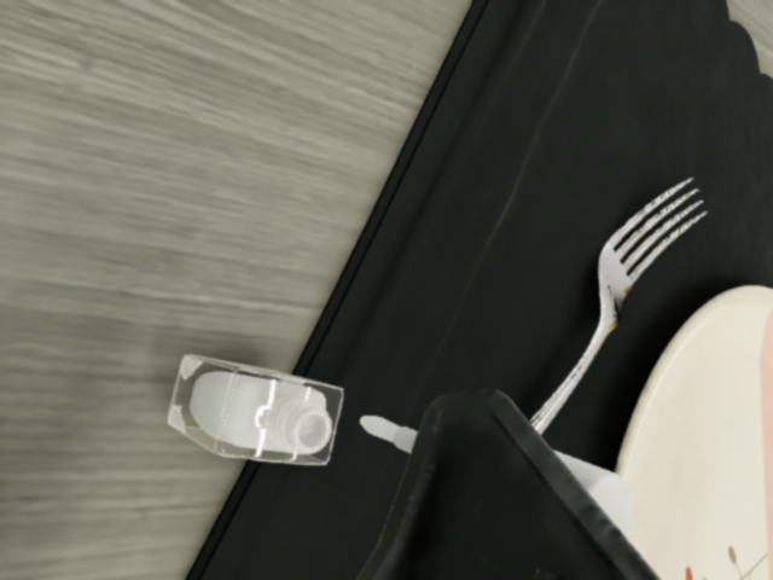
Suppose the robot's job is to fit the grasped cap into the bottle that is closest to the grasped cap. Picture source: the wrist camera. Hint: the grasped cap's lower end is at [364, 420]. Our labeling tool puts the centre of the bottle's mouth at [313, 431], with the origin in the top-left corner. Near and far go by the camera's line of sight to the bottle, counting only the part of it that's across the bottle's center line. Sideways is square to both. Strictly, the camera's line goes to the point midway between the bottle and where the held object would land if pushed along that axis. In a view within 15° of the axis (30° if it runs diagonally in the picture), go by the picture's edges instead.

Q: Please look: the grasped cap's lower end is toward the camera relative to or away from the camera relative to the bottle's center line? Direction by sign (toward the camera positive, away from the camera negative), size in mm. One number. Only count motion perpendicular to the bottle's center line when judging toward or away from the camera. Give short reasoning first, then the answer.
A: Leading end at [364, 420], bottle at [313, 431]
Gap along the axis ≈ 15.8 mm
Pushed straight in, it lands at [323, 406]
Its miss has a component of 0.7 px away from the camera
Scale that way ≈ 3.7 px/mm
Offset = 0.7 / 3.7 = 0.2 mm
=> -0.2
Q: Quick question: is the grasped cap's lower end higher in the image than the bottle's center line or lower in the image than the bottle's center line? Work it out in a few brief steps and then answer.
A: Leading end at [364, 420], bottle at [313, 431]
Gap along the axis ≈ 15.8 mm
Pushed straight in, it lands at [323, 406]
Its miss has a component of 26.6 px up in the image
Scale that way ≈ 4.58 px/mm
Offset = 26.6 / 4.58 = 5.8 mm
=> higher
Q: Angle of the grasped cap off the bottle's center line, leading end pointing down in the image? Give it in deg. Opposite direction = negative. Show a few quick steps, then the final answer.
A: Leading end at [364, 420]
10 mm back along its center line: [395, 434]
If it were straight, that would be at [394, 430]
The difference has a component of 3.1 px down in the image
At about 5.2 px/mm, that's 3.1 / 5.2 = 0.6 mm
Its rear end leans asin(0.6 / 10) = 3° that way, so its leading end points up in the image
=> -3
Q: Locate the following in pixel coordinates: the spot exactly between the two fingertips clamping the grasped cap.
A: [573, 455]
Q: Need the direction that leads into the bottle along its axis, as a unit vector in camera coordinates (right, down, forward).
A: [-0.61, -0.05, 0.79]
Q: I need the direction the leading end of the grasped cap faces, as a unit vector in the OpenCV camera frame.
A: [-0.62, -0.13, 0.77]
